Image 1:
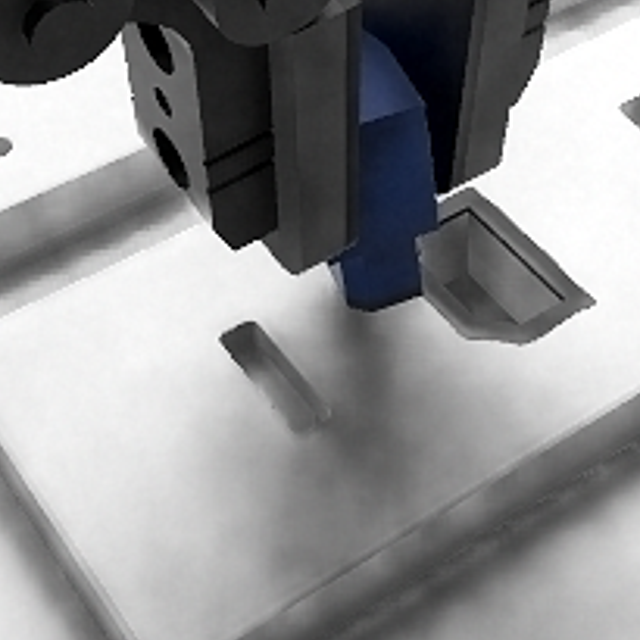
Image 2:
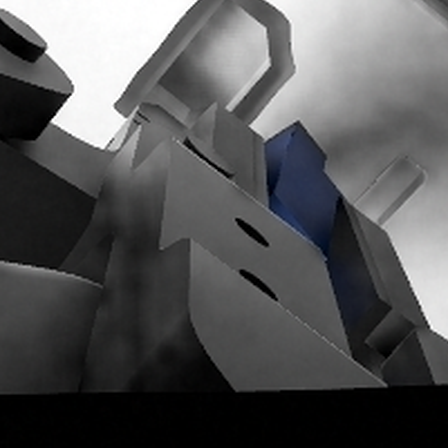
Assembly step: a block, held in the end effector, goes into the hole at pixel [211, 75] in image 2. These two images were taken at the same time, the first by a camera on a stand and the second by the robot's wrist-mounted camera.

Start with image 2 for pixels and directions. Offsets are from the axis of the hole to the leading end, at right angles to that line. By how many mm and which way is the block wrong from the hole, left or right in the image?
10.9 mm right

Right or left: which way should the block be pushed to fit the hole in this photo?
It should be pushed to the left.

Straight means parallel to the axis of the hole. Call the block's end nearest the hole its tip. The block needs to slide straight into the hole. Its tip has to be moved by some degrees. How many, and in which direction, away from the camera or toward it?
7 degrees, away from the camera.

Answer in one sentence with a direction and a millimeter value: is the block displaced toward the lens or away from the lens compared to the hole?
It is displaced 8.3 mm away from the lens.

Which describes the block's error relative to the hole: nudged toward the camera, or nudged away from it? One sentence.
It's nudged away from the camera.

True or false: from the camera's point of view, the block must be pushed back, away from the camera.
False
